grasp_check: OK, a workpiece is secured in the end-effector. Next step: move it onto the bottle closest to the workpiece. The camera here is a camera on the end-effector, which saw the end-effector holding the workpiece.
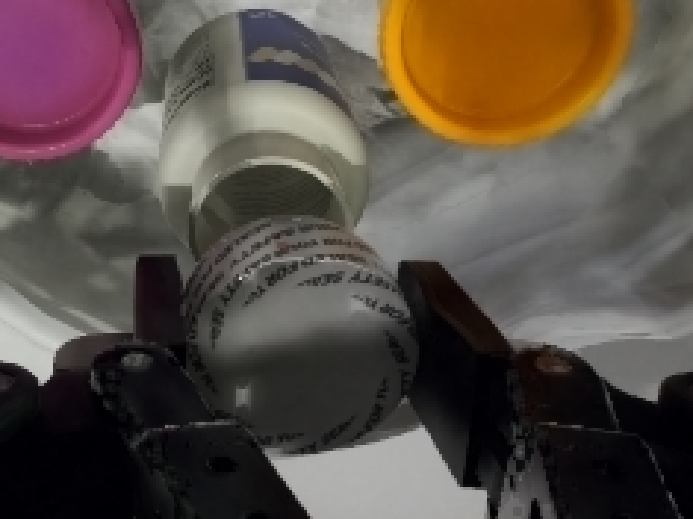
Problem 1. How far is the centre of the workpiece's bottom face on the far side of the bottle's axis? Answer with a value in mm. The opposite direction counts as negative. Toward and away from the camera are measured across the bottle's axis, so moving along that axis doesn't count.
5

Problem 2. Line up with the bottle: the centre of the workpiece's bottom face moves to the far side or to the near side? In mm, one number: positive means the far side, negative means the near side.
-5

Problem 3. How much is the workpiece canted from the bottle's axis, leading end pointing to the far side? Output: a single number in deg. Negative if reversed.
0.4

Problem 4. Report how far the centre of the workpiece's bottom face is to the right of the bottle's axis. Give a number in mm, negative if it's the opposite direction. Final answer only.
1

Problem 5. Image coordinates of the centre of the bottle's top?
(270, 233)

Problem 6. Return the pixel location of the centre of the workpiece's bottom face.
(284, 303)

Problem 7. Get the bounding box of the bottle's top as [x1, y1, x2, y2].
[186, 158, 353, 303]

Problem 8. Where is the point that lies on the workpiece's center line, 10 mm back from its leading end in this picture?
(293, 336)

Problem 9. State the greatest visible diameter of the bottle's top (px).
167

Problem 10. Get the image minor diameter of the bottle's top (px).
144

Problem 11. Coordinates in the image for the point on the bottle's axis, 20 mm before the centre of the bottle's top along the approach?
(278, 290)

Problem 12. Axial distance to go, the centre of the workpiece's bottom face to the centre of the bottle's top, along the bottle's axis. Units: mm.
17 mm

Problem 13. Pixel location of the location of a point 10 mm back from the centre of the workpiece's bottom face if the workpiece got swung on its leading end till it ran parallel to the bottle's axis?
(289, 337)

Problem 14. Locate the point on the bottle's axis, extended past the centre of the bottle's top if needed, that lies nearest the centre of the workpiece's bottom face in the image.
(277, 282)

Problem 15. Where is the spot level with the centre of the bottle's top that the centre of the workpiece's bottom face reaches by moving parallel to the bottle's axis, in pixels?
(276, 253)
